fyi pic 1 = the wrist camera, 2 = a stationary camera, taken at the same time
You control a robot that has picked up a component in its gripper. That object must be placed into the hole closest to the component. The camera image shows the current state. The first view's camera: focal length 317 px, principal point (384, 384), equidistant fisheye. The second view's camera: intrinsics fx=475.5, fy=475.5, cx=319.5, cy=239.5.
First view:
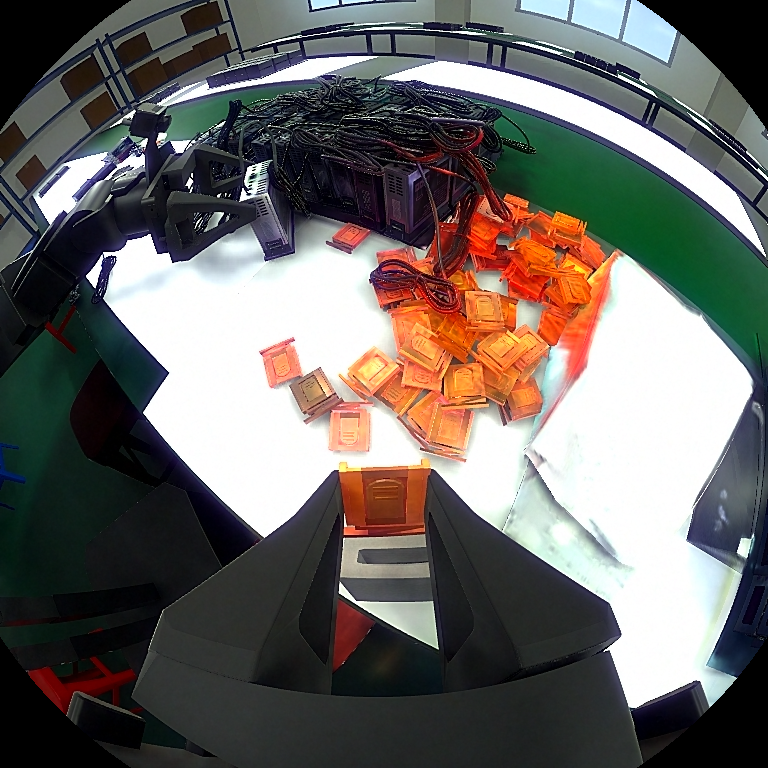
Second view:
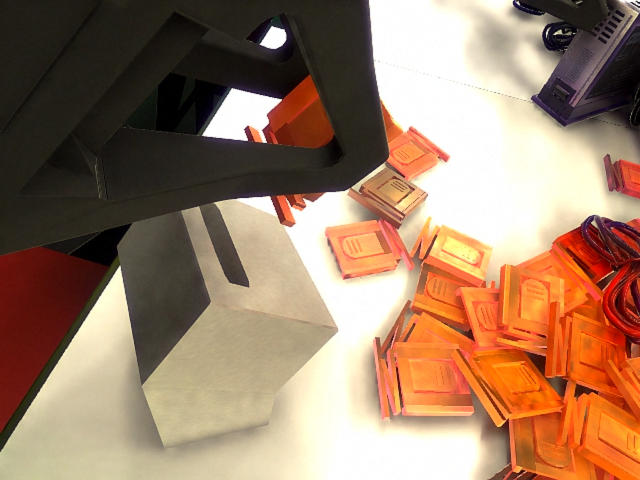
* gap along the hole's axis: 23.5 mm
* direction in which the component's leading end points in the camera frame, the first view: [0.01, 0.89, 0.46]
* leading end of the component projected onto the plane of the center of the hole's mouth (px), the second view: (217, 238)
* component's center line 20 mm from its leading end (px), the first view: (385, 499)

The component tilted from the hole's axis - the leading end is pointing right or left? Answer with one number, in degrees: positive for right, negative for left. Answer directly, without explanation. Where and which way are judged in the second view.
-10
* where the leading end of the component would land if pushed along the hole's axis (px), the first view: (396, 559)
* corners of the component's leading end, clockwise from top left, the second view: (243, 129), (253, 134), (290, 227), (280, 223)
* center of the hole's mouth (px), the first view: (396, 556)
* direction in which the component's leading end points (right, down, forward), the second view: [-0.74, 0.54, 0.40]

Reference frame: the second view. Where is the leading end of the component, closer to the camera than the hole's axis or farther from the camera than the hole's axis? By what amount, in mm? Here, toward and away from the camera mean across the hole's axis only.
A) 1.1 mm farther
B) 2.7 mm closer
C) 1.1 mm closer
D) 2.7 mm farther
C

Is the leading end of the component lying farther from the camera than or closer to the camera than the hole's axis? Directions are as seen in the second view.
closer

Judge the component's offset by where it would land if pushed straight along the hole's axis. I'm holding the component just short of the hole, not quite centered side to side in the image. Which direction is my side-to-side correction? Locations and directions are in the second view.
Rightward.

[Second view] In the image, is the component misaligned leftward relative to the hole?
Yes
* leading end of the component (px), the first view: (385, 532)
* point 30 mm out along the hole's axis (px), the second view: (284, 159)
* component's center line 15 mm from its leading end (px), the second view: (307, 140)

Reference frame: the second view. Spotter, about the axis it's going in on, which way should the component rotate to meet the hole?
Clockwise

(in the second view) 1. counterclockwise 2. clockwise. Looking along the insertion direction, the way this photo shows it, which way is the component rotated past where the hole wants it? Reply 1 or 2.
1
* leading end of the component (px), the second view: (266, 176)
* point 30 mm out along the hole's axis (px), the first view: (382, 520)

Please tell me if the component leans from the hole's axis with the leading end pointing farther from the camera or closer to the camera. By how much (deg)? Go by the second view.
6° farther

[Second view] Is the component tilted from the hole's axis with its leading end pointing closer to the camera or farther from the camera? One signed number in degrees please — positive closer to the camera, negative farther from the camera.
-6
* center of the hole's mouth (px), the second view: (221, 239)
